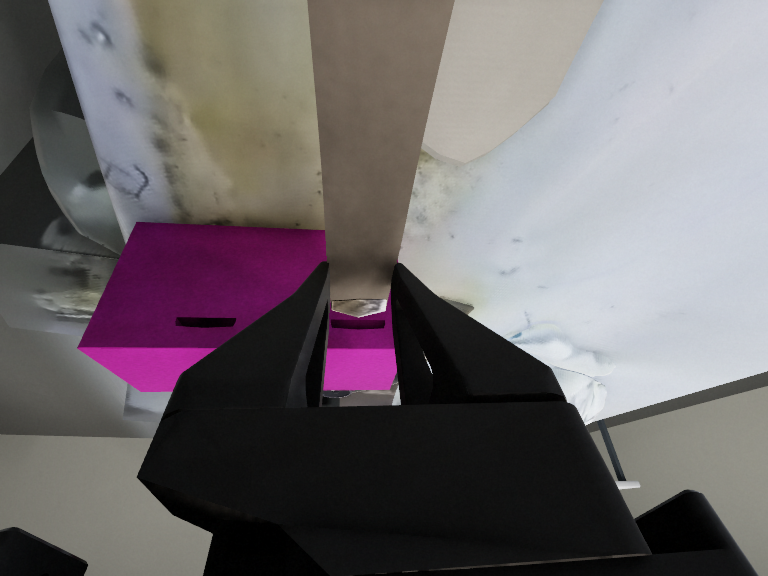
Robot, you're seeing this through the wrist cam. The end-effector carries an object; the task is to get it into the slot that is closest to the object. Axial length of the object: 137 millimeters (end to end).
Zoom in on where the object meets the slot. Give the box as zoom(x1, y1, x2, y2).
zoom(280, 190, 500, 410)
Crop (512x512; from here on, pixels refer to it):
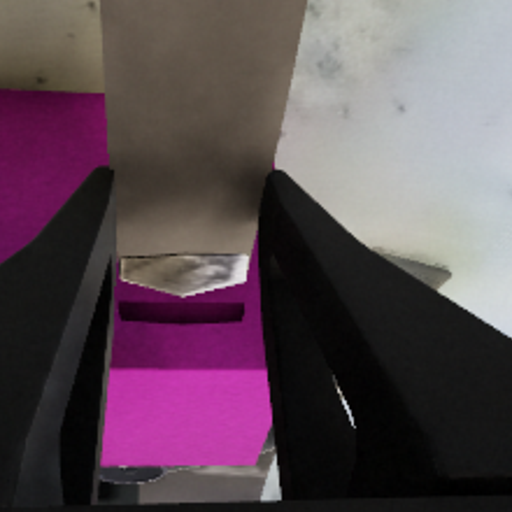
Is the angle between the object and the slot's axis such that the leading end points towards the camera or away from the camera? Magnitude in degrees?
3 deg away
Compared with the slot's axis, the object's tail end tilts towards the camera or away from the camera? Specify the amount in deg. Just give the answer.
3 deg towards
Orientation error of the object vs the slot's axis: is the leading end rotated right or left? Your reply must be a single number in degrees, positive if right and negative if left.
1
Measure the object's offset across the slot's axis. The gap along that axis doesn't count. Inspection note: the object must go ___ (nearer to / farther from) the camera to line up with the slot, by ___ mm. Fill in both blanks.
Farther from, 2.7 mm
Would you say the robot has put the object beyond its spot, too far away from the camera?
No
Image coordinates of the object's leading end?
(182, 292)
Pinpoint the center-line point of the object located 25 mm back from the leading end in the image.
(187, 228)
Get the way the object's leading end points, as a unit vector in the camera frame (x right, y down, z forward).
[-0.09, 0.51, 0.86]
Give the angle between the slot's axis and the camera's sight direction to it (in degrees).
28
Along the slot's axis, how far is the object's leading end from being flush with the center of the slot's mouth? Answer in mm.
14.0 mm
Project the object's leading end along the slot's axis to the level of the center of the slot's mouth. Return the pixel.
(179, 324)
